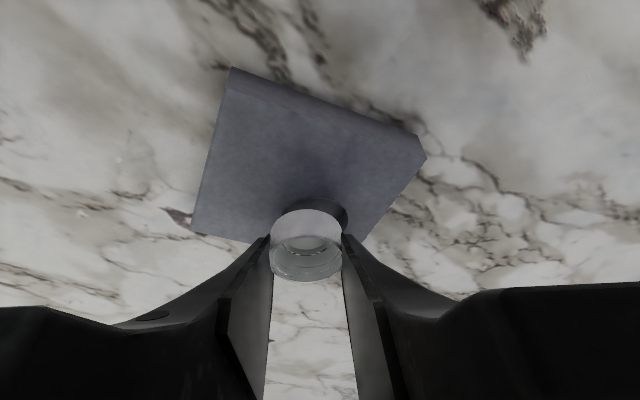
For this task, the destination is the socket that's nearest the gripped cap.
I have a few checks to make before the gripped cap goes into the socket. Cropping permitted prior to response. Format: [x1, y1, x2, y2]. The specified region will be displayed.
[230, 140, 370, 280]
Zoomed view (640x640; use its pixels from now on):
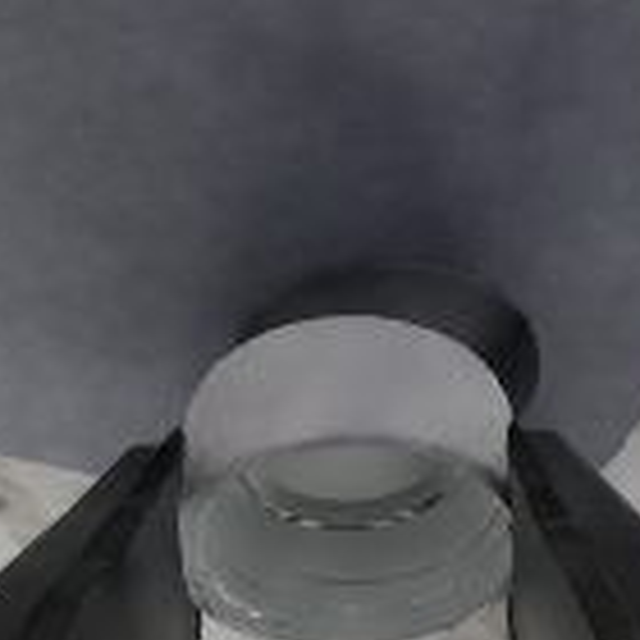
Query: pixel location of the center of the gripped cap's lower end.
(348, 423)
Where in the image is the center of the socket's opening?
(383, 373)
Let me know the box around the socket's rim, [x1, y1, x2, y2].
[227, 259, 540, 473]
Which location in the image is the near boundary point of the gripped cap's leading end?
(344, 308)
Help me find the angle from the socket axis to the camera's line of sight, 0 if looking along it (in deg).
47
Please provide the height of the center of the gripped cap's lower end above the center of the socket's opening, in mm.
13.4
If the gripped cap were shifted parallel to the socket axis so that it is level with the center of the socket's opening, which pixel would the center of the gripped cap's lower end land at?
(347, 320)
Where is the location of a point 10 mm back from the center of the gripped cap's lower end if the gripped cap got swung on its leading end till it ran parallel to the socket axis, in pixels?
(350, 509)
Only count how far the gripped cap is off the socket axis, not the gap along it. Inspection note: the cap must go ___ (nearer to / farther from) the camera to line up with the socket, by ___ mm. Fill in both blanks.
Farther from, 7.8 mm
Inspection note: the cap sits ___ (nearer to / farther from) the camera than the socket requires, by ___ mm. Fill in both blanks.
Nearer to, 7.8 mm
